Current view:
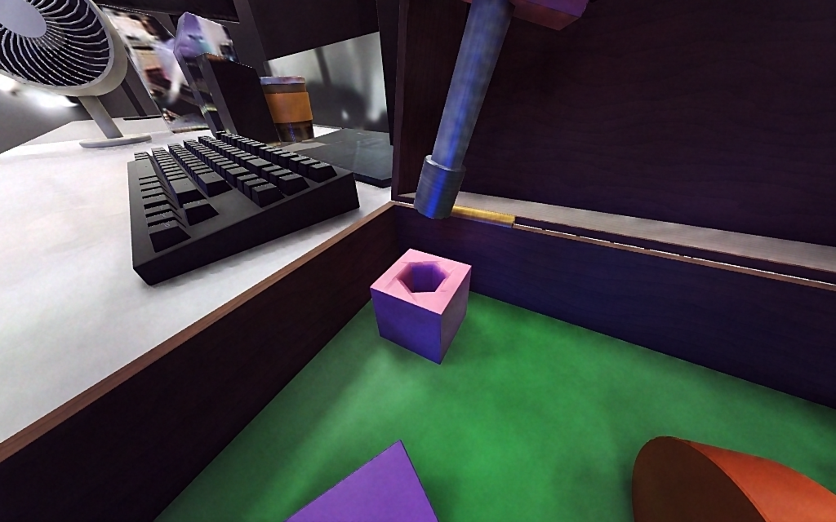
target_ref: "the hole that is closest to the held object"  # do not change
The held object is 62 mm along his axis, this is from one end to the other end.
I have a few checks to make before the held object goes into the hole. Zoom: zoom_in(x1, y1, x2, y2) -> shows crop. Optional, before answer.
zoom_in(270, 40, 580, 350)
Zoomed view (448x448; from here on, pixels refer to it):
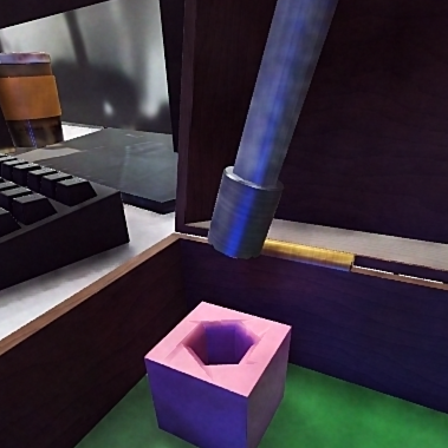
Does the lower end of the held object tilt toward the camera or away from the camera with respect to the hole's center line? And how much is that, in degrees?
away, 1°
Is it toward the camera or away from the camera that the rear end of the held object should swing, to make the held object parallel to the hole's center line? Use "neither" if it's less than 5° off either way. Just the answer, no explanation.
neither
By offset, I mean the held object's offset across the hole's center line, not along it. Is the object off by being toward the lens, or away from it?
Away from the lens, 3 mm.
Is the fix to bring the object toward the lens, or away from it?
Toward the lens, 3 mm.
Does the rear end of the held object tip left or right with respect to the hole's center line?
right
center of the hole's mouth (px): [220, 340]
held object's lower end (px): [233, 245]
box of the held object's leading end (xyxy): [206, 232, 260, 260]
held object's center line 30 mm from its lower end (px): [285, 72]
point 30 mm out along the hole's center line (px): [216, 216]
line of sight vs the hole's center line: 51°
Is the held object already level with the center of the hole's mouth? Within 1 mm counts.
no
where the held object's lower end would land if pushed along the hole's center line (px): [234, 332]
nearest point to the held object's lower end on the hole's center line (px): [217, 252]
